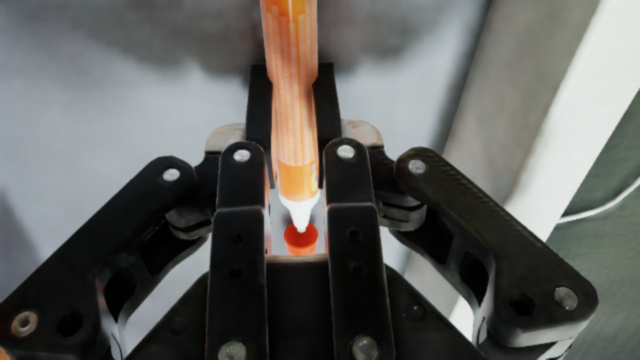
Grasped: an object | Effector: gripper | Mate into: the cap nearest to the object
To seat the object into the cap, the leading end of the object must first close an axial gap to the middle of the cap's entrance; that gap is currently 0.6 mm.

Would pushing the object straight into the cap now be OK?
Yes. It's lined up and straight, so push it straight in.

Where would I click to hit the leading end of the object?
(301, 230)

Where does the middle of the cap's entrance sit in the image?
(300, 234)

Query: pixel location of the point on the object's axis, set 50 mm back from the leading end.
(296, 146)

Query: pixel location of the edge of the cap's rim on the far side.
(300, 222)

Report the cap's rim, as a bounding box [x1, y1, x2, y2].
[285, 222, 316, 247]

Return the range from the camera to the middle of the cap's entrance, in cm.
23.8 cm

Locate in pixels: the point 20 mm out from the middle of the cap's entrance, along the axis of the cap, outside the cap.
(298, 204)

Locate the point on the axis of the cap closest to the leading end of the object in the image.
(300, 233)

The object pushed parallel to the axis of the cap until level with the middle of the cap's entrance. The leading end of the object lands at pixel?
(301, 231)
